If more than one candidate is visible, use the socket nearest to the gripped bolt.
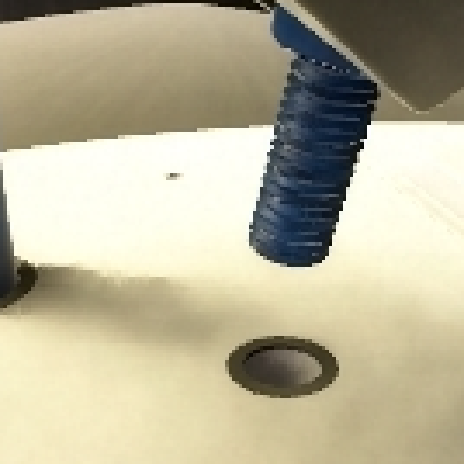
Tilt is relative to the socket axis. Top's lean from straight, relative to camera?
8° toward the camera.
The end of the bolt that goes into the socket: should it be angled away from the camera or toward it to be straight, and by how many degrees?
Toward the camera, 8°
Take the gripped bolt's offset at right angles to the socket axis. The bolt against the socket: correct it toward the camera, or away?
away
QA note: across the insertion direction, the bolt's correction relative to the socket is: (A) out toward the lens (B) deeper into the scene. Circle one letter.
B
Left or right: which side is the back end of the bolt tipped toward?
Right
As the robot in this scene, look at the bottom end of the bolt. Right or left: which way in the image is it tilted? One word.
left
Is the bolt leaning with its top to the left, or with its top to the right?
Top to the right
